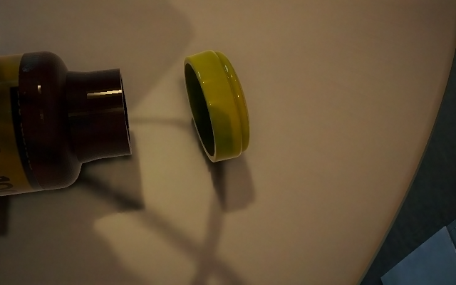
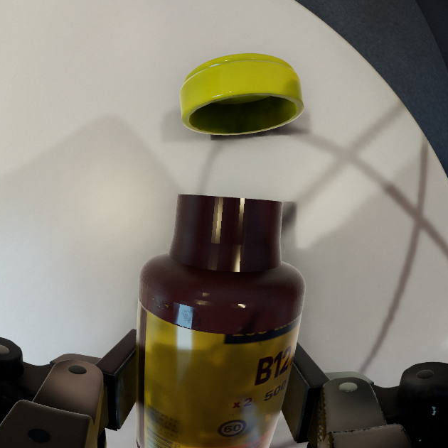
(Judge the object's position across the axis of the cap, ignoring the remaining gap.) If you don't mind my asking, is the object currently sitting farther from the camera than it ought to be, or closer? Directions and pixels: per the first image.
farther
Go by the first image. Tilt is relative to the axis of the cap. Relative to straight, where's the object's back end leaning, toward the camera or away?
It's leaning away from the camera.
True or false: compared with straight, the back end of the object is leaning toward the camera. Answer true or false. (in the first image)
false
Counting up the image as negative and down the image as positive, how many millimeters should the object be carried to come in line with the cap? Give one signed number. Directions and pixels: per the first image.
+6.5 mm
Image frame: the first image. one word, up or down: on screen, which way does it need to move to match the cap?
down
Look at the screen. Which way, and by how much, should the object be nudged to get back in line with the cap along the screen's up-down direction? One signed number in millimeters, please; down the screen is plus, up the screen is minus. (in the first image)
+6.5 mm
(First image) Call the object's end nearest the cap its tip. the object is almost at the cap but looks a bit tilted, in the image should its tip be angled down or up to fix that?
its tip should be angled up.
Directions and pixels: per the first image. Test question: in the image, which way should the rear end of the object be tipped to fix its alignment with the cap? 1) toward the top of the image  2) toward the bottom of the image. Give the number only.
2
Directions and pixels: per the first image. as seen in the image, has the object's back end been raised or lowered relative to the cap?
it's been raised.
